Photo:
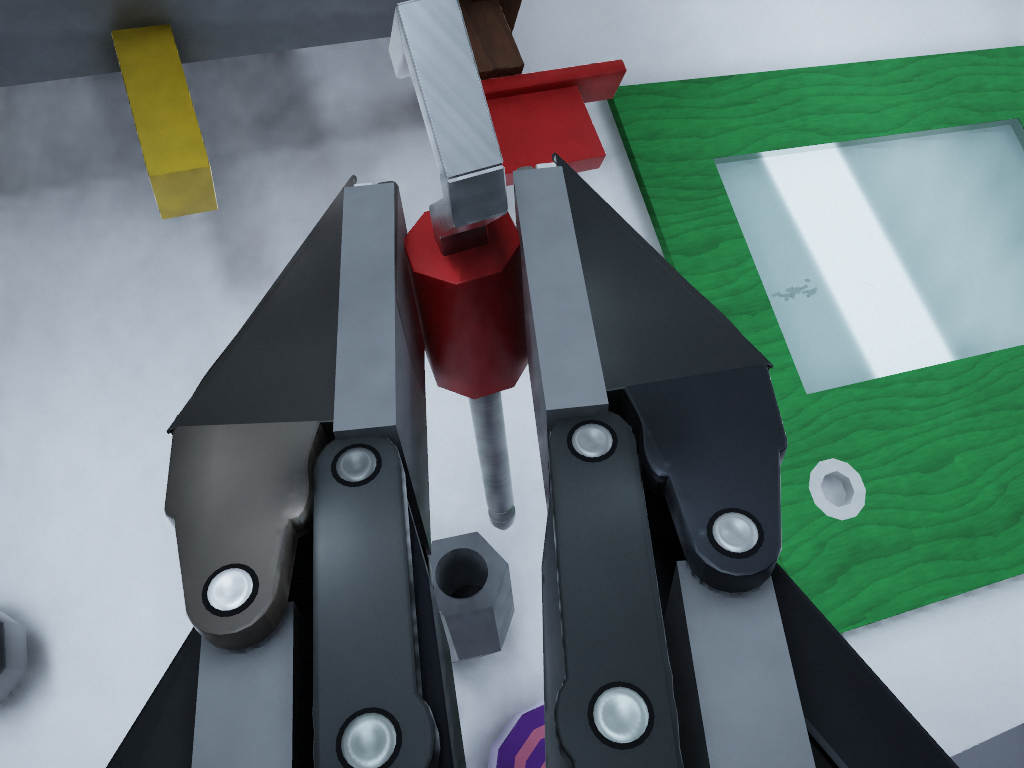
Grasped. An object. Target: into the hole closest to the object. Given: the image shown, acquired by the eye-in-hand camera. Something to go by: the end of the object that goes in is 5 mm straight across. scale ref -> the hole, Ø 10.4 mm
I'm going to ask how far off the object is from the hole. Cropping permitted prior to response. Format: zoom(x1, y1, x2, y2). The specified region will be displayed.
zoom(400, 390, 640, 630)
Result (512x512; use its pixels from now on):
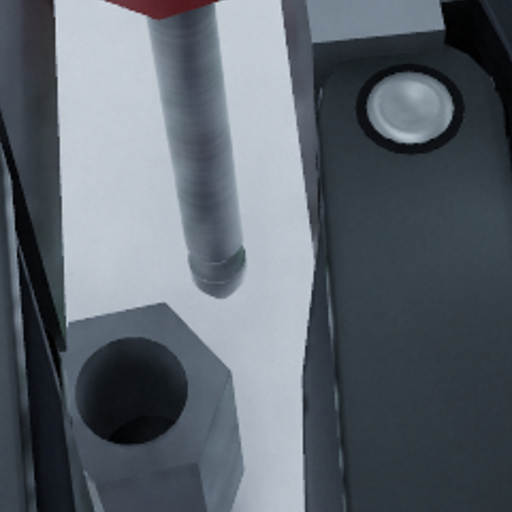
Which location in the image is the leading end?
(221, 289)
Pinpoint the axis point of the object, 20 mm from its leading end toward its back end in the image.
(203, 169)
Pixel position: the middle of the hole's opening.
(131, 390)
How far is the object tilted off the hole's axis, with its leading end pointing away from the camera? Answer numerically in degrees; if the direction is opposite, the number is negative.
-4
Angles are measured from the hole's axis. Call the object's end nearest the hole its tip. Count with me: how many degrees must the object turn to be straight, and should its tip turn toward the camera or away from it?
4 degrees, away from the camera.
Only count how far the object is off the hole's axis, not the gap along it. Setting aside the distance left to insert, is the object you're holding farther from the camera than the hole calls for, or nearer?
Farther
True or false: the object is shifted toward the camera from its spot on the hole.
False
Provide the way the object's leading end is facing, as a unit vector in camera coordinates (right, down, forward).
[0.06, 0.61, 0.79]
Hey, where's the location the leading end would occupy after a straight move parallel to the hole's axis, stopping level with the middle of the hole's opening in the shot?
(228, 338)
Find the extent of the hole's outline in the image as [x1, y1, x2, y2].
[74, 337, 187, 445]
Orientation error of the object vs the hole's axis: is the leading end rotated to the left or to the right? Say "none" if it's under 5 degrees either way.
none
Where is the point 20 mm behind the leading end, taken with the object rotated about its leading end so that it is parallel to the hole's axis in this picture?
(208, 184)
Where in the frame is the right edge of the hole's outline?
(187, 378)
